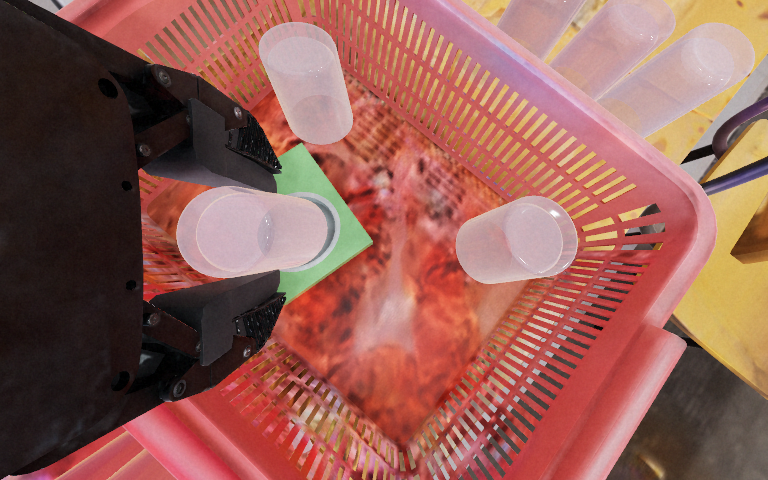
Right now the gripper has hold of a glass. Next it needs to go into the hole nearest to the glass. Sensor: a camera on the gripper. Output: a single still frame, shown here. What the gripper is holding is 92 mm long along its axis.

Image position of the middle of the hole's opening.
(297, 231)

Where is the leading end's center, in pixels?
(291, 232)

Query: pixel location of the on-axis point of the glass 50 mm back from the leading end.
(261, 233)

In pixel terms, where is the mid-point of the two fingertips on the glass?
(276, 232)

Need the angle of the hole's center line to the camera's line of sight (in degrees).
18°

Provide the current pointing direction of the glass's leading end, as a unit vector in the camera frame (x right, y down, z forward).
[0.06, -0.03, 1.00]

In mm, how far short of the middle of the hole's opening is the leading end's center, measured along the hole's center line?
Unclear from this far: roughly 0 to 19 mm. A closer look would help.

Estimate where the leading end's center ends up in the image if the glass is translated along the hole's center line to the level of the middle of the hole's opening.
(294, 234)

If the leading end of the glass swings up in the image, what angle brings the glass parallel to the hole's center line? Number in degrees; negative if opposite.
-10

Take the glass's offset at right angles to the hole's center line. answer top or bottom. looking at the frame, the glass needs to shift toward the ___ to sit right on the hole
top

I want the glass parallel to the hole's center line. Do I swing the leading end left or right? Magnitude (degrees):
left, 6°
